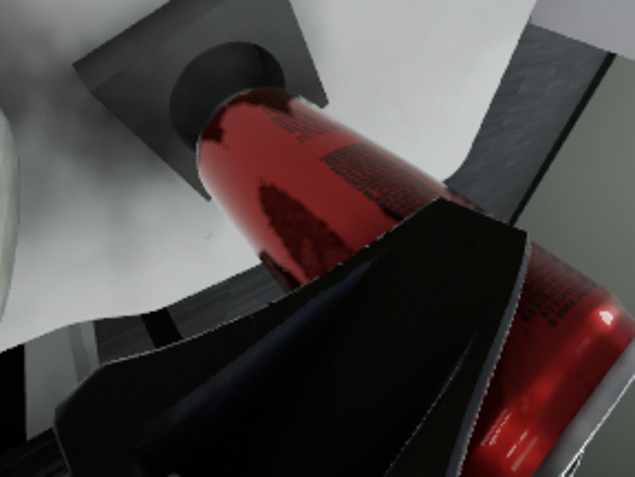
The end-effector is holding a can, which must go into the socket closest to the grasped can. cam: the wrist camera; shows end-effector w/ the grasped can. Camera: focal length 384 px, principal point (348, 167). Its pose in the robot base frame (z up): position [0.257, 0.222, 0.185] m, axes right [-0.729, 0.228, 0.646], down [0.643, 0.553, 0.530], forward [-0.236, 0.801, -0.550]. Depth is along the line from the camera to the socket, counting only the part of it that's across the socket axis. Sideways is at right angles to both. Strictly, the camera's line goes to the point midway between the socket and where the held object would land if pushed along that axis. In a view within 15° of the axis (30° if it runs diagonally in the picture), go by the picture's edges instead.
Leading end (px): (255, 143)
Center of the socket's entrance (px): (233, 103)
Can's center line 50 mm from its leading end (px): (315, 198)
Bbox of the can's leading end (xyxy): [195, 86, 304, 194]
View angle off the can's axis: 36.0°
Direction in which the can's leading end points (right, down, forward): [-0.60, -0.45, 0.66]
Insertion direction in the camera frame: [-0.65, -0.53, 0.55]
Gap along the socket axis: 28.3 mm
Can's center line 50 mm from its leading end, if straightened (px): (322, 208)
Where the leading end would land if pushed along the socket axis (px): (225, 114)
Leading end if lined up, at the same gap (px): (263, 130)

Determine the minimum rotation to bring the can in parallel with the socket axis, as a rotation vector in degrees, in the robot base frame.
[-8, 0, 0]

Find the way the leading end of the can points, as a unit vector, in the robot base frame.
[0.00, 0.14, -0.99]

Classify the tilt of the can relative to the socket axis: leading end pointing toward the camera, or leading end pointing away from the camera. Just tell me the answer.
Away

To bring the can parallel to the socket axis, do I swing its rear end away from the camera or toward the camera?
Away

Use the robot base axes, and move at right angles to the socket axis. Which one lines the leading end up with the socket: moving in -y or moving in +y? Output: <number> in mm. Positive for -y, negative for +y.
2.9

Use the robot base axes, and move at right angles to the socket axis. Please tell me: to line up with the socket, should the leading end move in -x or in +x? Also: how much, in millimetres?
-x, 6.3 mm

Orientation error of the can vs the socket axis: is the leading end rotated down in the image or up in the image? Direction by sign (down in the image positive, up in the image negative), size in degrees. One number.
1.1
